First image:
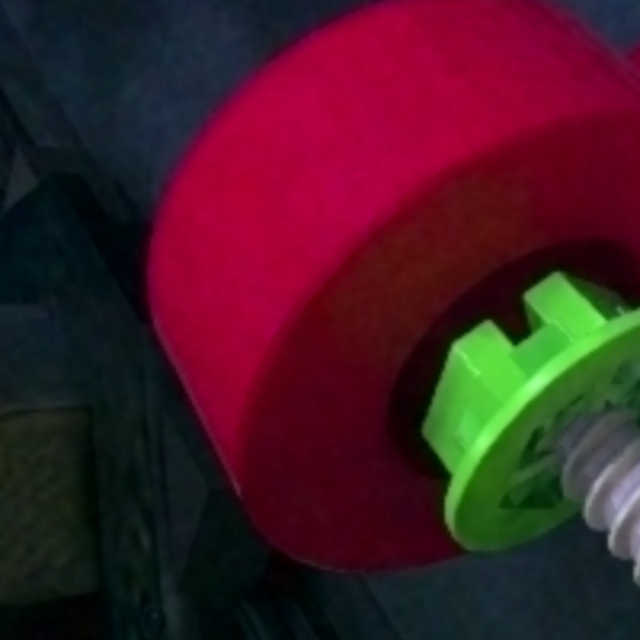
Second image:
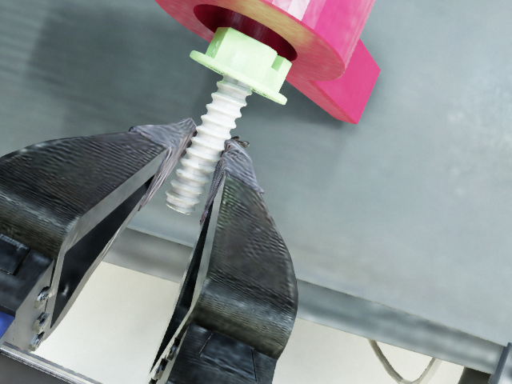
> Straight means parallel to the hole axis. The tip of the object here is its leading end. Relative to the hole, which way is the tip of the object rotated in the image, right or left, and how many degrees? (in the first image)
Left, 3 degrees

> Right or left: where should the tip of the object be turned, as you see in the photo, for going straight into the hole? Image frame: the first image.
right

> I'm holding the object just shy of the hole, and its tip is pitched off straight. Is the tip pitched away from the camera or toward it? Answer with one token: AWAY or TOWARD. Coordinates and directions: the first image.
TOWARD

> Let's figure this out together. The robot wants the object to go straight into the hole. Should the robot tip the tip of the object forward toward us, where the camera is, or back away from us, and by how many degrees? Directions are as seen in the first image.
Back away from us, 8 degrees.

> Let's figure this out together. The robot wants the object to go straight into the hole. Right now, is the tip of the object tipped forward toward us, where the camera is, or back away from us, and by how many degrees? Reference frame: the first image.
Forward toward us, 8 degrees.

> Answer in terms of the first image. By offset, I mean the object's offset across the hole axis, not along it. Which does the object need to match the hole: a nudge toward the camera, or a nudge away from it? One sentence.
It needs a nudge away from the camera.
